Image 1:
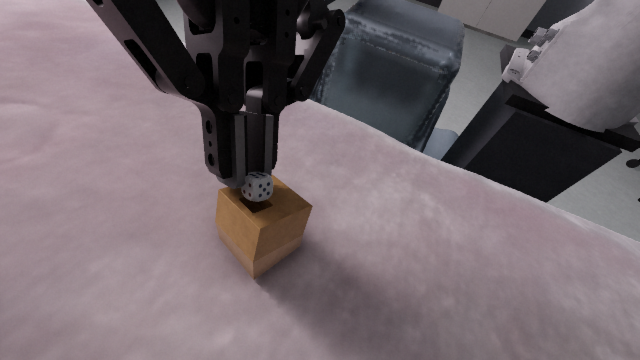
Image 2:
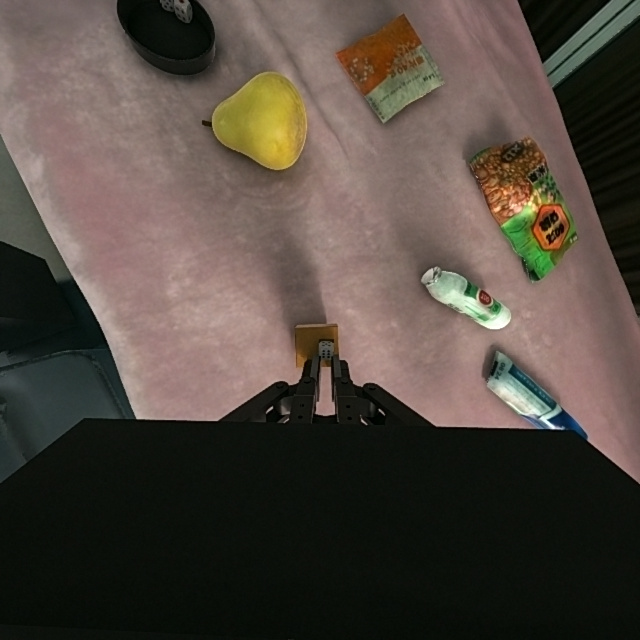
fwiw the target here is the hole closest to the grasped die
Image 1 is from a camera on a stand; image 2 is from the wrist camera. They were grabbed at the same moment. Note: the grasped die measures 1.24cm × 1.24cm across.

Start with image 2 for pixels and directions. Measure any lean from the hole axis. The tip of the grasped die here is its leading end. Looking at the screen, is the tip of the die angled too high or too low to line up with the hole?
Too high

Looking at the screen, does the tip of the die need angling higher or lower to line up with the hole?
Lower
